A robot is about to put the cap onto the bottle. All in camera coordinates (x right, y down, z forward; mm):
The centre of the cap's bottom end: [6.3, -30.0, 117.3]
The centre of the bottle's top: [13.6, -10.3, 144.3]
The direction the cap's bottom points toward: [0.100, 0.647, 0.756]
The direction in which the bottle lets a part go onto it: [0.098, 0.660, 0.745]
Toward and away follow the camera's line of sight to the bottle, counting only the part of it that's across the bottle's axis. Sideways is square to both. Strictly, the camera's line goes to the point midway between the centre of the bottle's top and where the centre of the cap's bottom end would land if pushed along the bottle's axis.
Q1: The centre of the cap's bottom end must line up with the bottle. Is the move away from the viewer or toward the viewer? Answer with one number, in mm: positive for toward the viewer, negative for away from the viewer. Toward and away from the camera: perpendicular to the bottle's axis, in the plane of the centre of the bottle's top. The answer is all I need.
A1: -3
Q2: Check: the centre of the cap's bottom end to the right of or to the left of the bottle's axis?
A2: Left
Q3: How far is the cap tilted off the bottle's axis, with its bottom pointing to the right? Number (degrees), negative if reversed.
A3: 0
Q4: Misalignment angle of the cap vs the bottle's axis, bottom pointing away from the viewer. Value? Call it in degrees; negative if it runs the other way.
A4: +1
